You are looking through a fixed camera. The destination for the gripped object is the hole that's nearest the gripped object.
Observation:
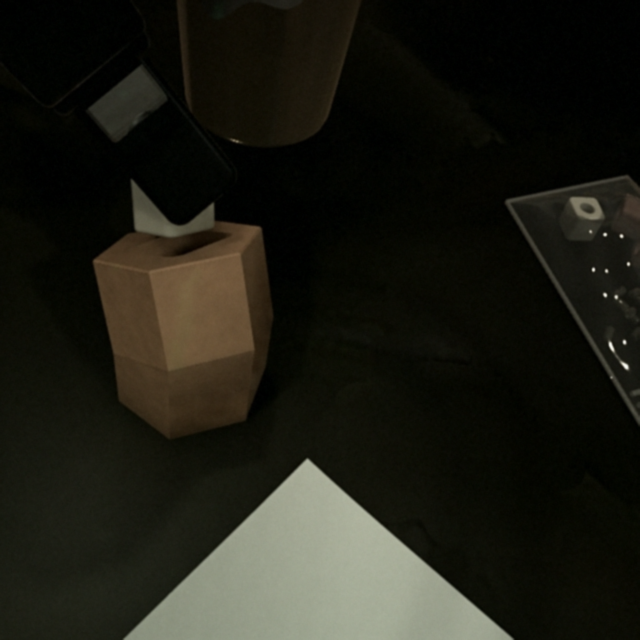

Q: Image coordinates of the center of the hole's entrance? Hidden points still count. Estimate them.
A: (179, 242)
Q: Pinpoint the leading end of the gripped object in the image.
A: (175, 230)
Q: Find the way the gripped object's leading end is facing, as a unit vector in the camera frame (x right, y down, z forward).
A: [-0.01, 0.94, 0.35]
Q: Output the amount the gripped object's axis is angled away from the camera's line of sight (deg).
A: 76°
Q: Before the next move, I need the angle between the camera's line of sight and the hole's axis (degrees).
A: 75°
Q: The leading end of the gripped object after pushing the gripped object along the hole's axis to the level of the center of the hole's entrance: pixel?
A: (177, 241)
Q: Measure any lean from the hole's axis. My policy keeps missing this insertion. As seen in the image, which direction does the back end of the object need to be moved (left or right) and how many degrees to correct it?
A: Left, 7 degrees
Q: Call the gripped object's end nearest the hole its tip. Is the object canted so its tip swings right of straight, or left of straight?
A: Left
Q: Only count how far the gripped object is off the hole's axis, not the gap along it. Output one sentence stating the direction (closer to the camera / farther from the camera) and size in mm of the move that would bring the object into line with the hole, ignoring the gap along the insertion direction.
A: Move it 1.9 mm closer to the camera.
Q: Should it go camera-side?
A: Yes.
